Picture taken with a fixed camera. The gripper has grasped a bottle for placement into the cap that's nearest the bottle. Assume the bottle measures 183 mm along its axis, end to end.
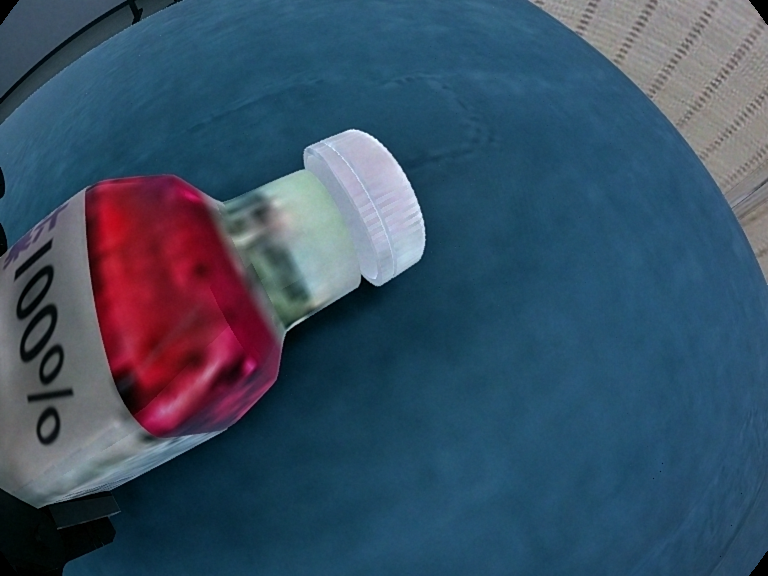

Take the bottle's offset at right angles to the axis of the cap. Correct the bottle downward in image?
No
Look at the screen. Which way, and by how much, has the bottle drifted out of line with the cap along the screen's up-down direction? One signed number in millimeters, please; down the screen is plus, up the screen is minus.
+0.9 mm
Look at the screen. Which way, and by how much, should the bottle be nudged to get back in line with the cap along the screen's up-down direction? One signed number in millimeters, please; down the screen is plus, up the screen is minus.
-0.9 mm
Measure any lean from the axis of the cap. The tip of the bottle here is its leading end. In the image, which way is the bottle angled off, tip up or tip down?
Tip down
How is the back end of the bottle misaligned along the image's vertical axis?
Tilted up
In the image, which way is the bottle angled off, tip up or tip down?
Tip down
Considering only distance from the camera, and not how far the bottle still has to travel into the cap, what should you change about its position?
Move it closer to the camera
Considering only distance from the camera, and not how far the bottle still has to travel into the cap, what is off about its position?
It is too far from the camera
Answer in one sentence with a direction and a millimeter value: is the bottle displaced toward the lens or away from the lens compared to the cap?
It is displaced 2.0 mm away from the lens.
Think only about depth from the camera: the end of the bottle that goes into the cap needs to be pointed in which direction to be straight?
Toward the camera
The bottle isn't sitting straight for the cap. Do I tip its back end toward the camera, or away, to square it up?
Away
